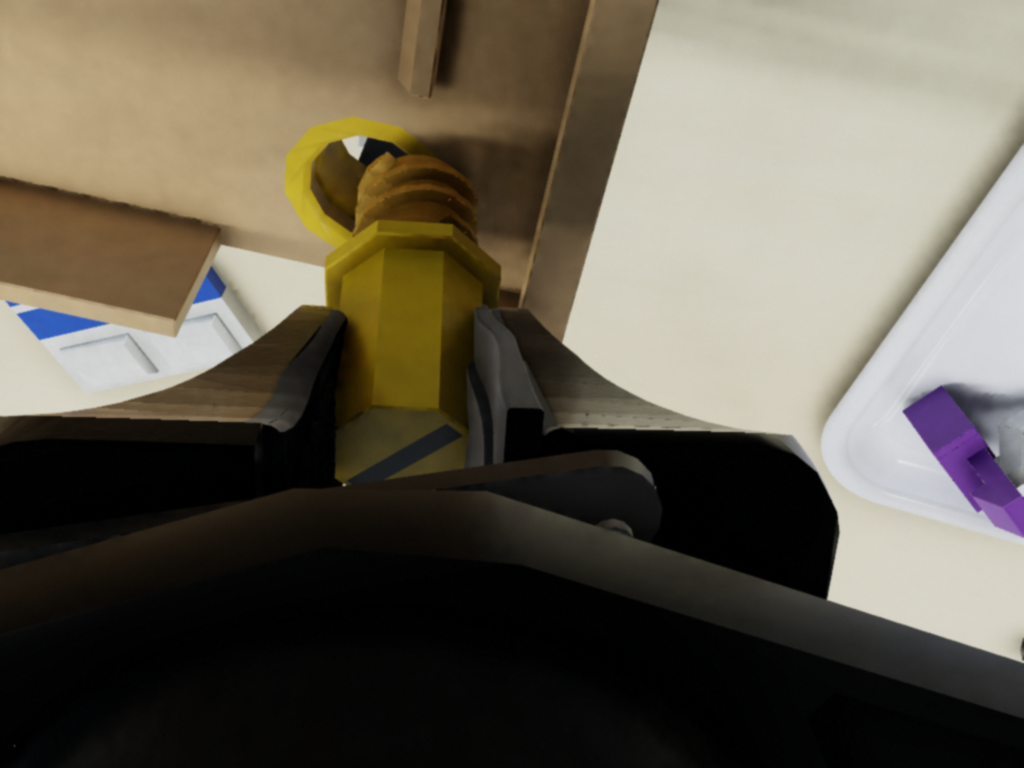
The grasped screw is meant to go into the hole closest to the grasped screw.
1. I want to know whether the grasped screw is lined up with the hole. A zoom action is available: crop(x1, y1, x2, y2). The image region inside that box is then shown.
crop(140, 0, 760, 620)
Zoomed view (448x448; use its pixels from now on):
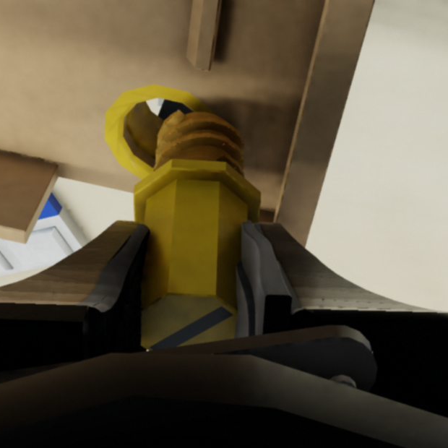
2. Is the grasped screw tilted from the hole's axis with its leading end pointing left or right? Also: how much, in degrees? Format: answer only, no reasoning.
9.1° left
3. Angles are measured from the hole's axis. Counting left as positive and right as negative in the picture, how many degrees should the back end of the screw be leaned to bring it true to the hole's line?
9.1°
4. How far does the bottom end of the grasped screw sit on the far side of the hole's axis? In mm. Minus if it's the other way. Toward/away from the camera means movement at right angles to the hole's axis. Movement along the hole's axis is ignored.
-6.6
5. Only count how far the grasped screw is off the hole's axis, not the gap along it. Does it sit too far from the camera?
No.
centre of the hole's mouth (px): [165, 139]
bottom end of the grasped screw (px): [201, 137]
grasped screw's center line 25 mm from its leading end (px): [196, 220]
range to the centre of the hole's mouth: 19.1 cm
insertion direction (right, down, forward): [0.14, -0.71, 0.69]
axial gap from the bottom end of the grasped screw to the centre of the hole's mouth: 3.7 mm
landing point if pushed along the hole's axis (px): [204, 127]
